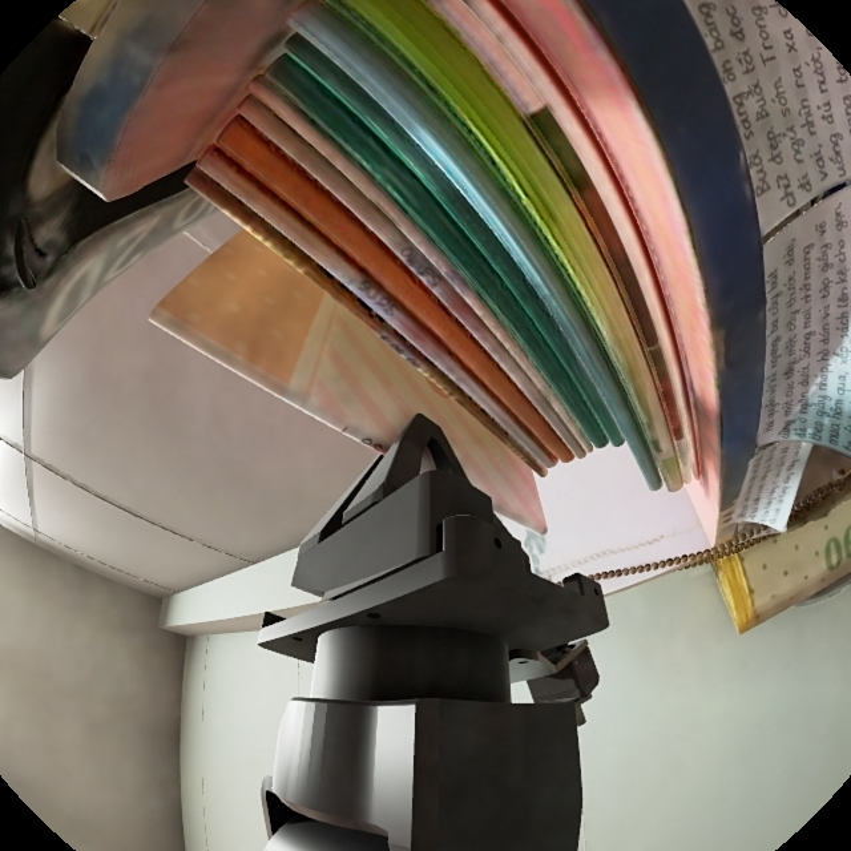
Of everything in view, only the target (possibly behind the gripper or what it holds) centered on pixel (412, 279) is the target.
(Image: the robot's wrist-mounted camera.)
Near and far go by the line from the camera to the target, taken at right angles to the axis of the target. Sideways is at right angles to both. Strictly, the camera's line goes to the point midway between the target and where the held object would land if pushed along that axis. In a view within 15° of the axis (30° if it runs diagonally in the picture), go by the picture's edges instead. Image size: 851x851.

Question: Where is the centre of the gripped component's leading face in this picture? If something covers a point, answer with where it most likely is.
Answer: (403, 345)
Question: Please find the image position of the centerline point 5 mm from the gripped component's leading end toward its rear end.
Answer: (397, 350)
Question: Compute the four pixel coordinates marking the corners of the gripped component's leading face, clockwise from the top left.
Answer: (152, 308), (282, 199), (500, 365), (548, 532)
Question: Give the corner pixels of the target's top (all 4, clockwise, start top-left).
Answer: (181, 182), (297, 124), (490, 322), (539, 479)
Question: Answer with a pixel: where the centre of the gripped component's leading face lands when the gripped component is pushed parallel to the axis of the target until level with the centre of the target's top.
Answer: (437, 321)
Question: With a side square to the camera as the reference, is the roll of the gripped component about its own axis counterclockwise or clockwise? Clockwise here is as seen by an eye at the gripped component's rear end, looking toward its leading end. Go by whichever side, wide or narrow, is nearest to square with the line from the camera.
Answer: Clockwise
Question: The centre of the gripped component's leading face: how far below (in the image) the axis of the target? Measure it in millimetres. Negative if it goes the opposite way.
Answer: 26.1
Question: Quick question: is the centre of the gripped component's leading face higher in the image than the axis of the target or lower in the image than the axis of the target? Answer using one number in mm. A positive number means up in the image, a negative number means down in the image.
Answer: -26.1
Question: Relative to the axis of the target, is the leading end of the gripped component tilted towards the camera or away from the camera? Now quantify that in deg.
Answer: 1 deg towards
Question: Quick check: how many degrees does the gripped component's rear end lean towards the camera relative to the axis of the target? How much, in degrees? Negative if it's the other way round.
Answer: -1
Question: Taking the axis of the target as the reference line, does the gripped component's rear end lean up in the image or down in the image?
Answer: Down
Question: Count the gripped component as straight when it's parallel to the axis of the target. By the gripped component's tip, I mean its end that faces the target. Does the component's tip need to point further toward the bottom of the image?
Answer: Yes
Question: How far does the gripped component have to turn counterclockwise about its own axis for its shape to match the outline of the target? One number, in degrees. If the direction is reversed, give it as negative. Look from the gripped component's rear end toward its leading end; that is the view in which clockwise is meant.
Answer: -5
